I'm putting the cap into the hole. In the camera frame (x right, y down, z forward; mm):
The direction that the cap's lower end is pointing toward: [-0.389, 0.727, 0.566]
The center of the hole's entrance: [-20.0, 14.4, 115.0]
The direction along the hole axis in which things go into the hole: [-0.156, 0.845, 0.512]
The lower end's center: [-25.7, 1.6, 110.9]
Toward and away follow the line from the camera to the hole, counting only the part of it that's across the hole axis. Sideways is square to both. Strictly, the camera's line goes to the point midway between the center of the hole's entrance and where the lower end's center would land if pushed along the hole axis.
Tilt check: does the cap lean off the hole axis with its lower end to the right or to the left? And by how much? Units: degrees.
Left, 13°
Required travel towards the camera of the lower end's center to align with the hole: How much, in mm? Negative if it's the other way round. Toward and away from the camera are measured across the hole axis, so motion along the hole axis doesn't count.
4.1
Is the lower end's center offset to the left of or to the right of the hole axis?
Left
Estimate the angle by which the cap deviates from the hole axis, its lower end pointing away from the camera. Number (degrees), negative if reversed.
8
